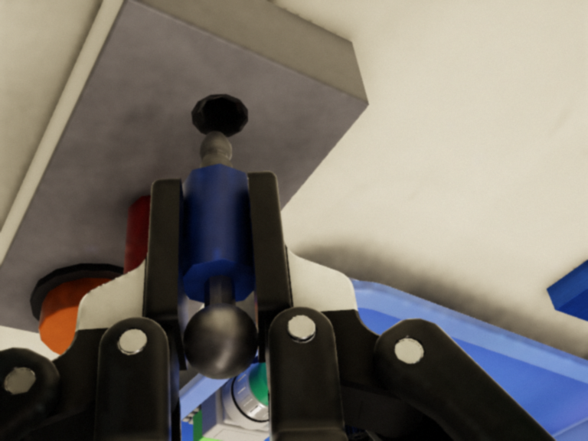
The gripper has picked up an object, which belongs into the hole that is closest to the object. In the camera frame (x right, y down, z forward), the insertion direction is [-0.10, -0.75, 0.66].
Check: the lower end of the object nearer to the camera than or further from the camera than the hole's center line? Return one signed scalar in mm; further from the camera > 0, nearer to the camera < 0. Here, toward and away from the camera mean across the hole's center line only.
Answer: -2.4
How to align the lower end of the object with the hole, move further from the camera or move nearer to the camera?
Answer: Further
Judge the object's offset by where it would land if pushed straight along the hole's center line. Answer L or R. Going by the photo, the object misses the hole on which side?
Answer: L
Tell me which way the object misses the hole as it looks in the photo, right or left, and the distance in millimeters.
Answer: Left, 1.5 millimeters
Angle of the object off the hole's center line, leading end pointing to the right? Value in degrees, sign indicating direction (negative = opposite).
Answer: 0.5
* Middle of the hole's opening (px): (220, 116)
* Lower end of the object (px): (215, 137)
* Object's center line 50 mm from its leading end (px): (219, 299)
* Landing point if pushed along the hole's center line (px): (214, 109)
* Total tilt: 0.7°
